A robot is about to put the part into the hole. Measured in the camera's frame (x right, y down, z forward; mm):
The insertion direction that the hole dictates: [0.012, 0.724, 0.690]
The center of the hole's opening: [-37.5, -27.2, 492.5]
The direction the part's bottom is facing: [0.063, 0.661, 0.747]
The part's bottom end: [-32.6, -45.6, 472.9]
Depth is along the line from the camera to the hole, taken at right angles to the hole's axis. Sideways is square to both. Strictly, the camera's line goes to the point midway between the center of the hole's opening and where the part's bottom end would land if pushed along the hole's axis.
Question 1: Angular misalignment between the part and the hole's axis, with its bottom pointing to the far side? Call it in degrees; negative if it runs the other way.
+4.5

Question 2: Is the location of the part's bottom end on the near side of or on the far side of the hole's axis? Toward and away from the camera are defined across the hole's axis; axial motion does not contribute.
Near side

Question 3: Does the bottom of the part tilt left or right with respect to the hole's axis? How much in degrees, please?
Right, 3.4°

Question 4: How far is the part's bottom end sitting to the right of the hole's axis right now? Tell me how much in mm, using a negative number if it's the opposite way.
+5.0
